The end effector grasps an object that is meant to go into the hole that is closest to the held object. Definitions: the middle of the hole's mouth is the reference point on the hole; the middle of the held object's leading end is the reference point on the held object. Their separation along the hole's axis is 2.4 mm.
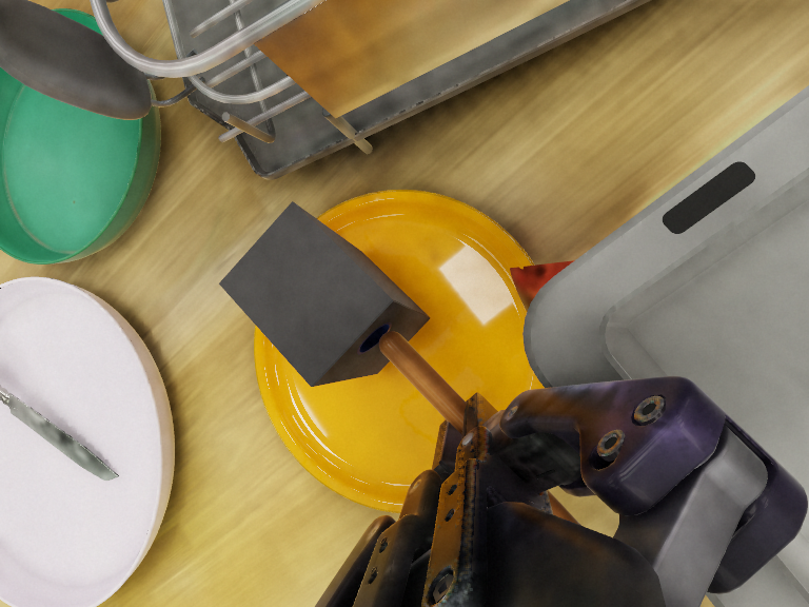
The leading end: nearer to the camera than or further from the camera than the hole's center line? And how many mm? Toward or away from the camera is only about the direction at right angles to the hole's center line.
Nearer, 5.1 mm
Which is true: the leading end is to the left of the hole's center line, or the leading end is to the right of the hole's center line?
Right
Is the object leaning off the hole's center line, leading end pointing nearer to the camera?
Yes
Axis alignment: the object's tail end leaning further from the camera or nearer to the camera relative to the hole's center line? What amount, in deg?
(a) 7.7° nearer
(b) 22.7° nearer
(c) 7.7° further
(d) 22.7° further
c
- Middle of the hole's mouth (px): (374, 338)
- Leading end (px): (383, 334)
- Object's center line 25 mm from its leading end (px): (426, 380)
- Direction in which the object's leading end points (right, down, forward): [-0.70, -0.71, 0.10]
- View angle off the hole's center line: 77.3°
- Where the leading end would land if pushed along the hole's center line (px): (378, 330)
